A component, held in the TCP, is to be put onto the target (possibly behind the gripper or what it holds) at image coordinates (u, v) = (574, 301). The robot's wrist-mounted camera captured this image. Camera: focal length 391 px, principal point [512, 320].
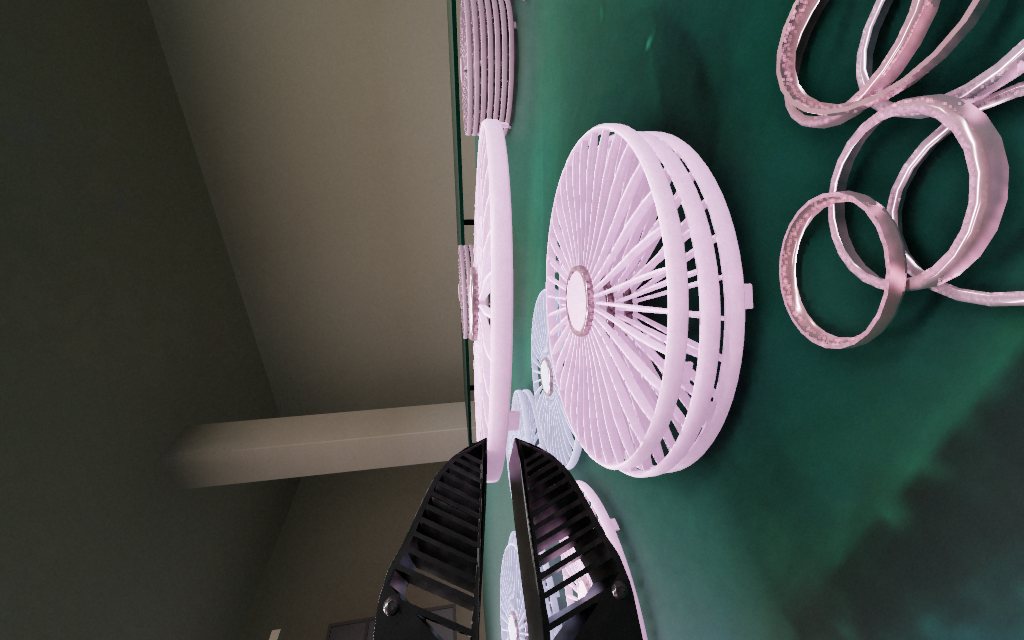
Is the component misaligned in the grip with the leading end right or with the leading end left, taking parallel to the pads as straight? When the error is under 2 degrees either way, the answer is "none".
right

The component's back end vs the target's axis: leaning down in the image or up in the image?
up

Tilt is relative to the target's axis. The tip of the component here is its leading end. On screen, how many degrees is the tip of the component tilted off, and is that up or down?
3°, down

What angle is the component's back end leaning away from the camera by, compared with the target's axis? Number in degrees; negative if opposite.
1

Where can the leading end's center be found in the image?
[498, 304]

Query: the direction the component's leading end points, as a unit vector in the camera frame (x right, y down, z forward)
[0.99, 0.00, 0.13]

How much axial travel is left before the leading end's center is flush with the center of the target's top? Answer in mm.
34.0 mm

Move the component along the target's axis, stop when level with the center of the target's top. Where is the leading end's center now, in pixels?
[574, 300]

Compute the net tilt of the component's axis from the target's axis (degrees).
3
